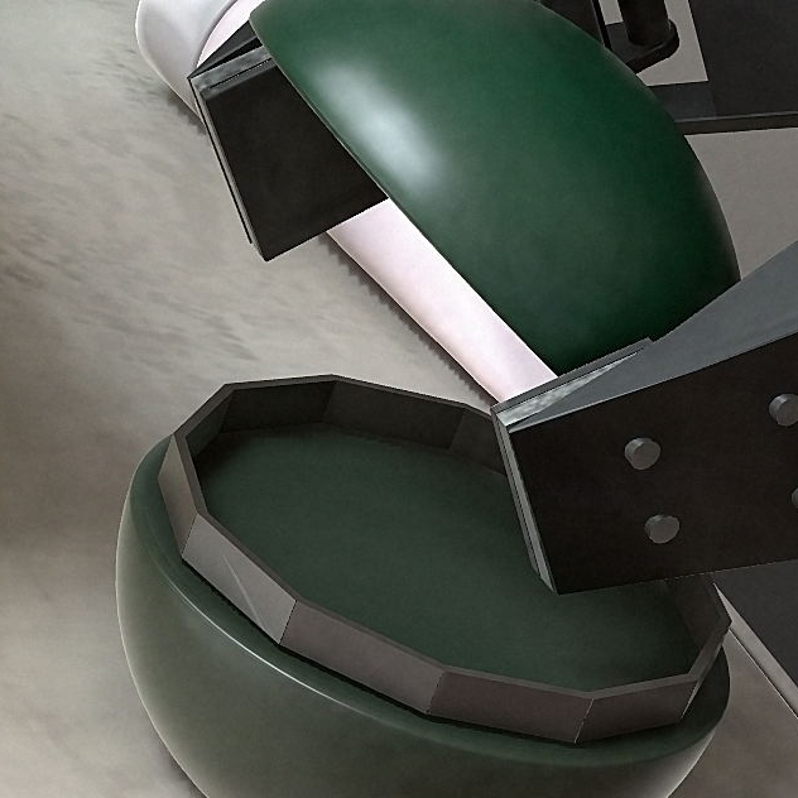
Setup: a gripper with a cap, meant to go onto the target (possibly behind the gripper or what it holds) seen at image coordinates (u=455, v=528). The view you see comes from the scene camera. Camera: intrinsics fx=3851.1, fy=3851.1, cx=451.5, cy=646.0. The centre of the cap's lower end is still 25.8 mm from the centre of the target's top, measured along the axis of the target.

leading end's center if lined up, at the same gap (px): (530, 341)
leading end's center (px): (464, 252)
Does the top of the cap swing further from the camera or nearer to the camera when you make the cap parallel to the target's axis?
nearer
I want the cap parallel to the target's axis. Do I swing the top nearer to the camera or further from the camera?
nearer
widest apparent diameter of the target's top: 583 px
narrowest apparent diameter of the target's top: 252 px
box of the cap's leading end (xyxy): [244, 17, 678, 487]
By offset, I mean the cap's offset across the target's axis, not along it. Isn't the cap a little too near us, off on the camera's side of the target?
No
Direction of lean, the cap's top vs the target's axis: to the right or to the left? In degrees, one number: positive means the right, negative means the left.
+26
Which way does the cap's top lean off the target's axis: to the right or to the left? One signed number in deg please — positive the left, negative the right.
-26
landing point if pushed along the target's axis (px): (393, 435)
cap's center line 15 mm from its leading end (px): (556, 166)
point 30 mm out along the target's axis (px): (543, 309)
